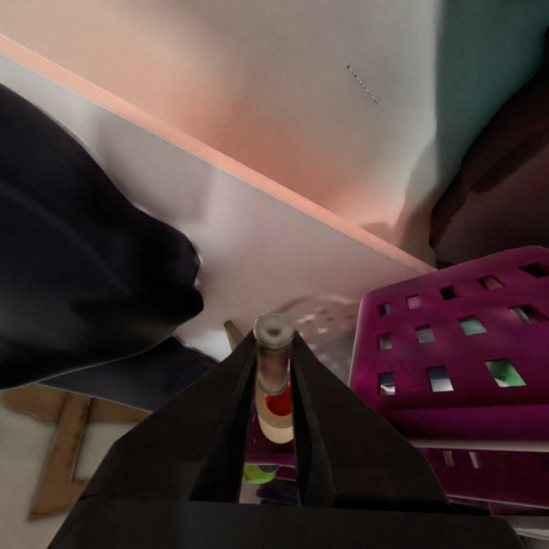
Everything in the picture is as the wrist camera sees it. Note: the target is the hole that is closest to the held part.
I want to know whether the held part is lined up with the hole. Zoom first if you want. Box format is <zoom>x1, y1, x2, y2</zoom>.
<zoom>180, 310, 350, 480</zoom>
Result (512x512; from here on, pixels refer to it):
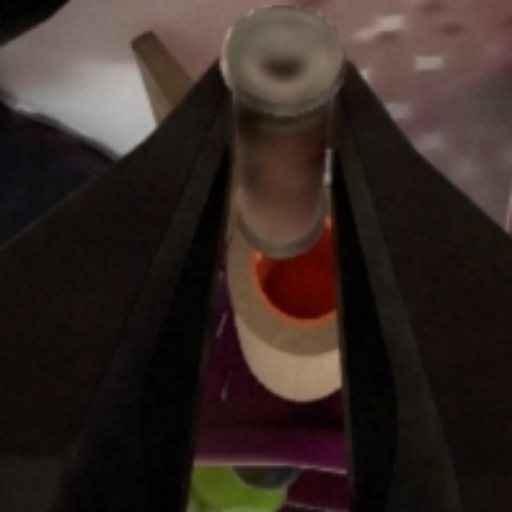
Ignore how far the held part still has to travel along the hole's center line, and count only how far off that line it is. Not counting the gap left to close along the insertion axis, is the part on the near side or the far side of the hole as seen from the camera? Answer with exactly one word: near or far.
far
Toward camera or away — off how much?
2.5 mm away from the camera.
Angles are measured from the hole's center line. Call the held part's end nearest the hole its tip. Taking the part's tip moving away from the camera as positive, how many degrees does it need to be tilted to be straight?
3.5°
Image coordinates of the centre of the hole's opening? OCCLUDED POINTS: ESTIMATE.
[305, 261]
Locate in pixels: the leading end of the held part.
[280, 209]
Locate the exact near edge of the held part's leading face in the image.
[279, 259]
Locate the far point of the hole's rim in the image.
[305, 209]
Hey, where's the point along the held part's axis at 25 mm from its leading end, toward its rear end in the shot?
[282, 146]
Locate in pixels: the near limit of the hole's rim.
[305, 320]
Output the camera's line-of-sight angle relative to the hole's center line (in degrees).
15.9
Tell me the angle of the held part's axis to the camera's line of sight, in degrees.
23.0
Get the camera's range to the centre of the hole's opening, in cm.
16.2 cm
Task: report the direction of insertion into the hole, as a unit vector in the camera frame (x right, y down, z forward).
[0.00, 0.72, 0.70]
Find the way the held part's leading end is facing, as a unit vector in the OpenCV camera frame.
[-0.01, 0.76, 0.65]
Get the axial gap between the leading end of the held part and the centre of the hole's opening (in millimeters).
23.4
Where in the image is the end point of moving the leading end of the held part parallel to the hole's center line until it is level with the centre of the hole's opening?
[281, 248]
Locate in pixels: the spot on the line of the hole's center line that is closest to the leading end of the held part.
[307, 224]
